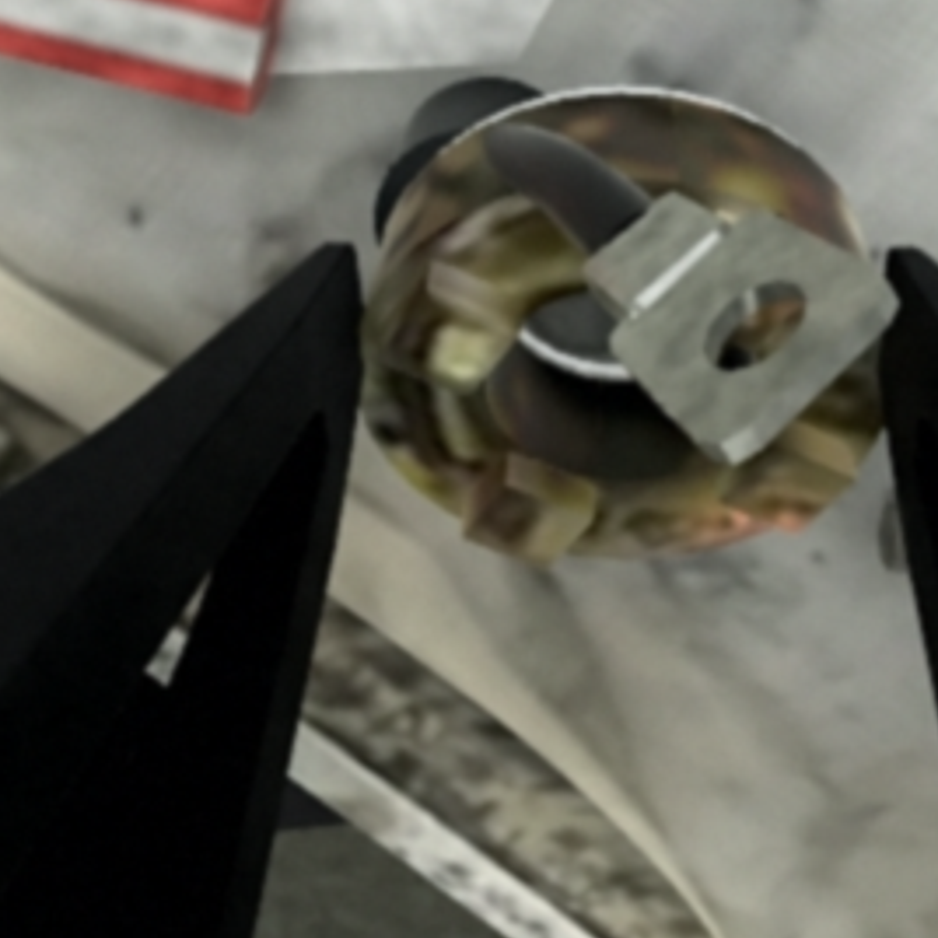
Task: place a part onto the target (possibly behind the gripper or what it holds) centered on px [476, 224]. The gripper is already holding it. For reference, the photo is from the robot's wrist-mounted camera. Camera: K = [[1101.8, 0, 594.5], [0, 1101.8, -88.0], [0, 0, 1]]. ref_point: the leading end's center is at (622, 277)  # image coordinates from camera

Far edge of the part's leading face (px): (596, 433)
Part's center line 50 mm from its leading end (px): (627, 801)
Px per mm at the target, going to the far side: 7.1
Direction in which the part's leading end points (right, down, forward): [0.01, -0.45, 0.89]
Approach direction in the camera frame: [0.02, -0.24, 0.97]
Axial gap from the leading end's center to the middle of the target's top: 15 mm
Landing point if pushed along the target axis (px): (621, 209)
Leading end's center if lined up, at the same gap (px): (460, 293)
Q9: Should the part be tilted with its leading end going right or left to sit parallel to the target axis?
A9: Right
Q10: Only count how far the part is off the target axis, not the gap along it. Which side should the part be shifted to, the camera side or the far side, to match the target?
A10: The far side, 4 mm.
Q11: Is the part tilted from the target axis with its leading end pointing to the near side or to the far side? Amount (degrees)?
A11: Near side, 12.9 deg
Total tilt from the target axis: 13.0 deg
